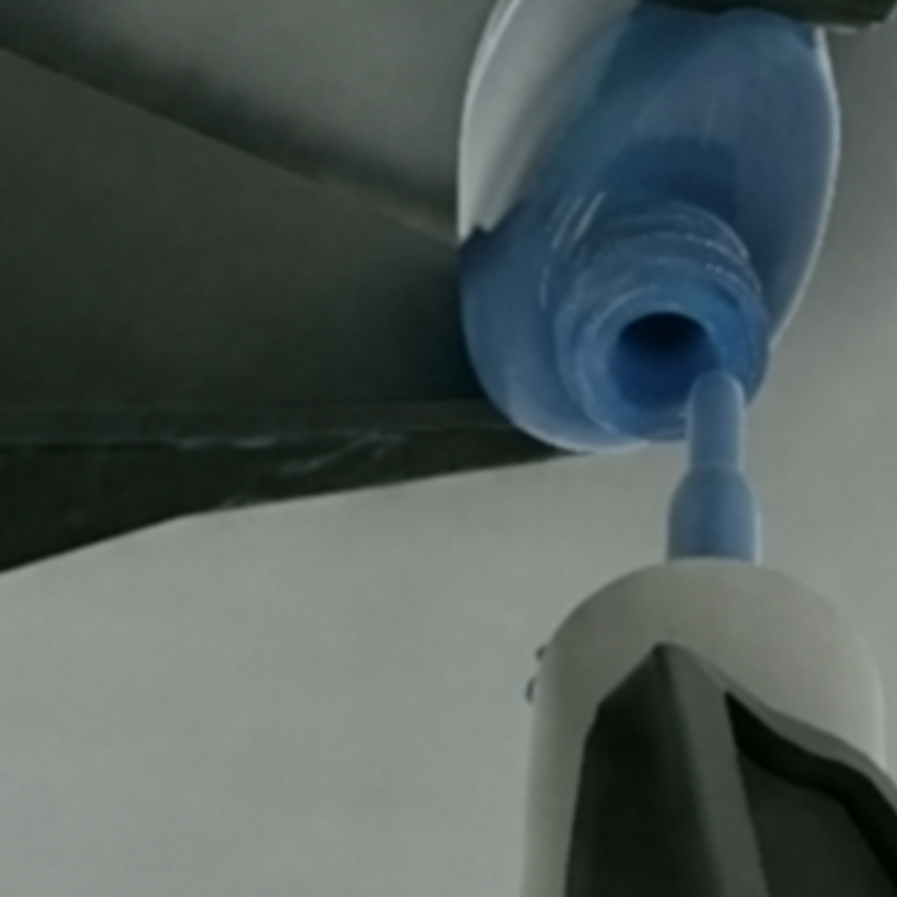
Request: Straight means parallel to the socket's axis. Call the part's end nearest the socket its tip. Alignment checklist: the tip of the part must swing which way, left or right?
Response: left
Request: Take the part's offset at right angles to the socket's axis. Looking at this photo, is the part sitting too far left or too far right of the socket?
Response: It's sitting too far right.
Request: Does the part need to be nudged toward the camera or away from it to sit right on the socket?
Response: Away from it
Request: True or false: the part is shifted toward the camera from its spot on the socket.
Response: True
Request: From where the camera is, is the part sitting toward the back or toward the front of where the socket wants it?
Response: front
